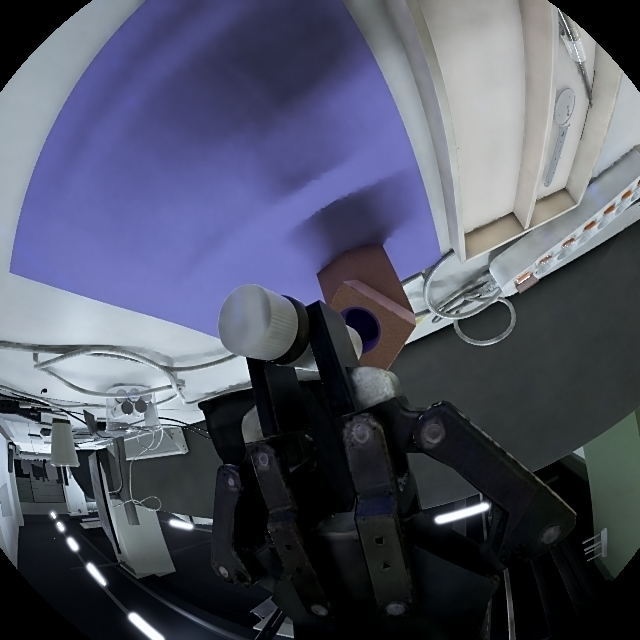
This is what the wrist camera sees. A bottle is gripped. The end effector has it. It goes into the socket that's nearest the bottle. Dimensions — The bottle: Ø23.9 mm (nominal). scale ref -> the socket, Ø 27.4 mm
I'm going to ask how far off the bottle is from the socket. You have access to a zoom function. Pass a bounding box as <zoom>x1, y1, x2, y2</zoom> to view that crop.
<zoom>170, 240, 440, 510</zoom>
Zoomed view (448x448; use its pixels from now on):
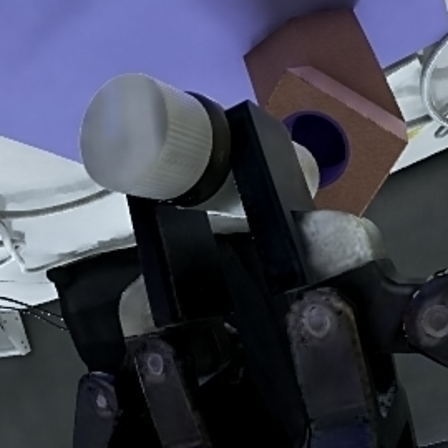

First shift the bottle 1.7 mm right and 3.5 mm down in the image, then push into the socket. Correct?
Not yet. That move goes the wrong way. Tilt the bottle's tail end 8° right and 21° down in the image, pivoting on its leading end. Move the bottle 1.7 mm right and 3.5 mm up in the image. Then guide it straight in.

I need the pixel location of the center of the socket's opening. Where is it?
x=309, y=150

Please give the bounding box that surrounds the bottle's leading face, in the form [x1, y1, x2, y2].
[253, 144, 320, 216]

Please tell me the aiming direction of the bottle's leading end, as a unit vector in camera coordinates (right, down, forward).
[0.44, 0.20, 0.88]

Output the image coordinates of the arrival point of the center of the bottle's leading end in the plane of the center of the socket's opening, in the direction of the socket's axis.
x=304, y=159
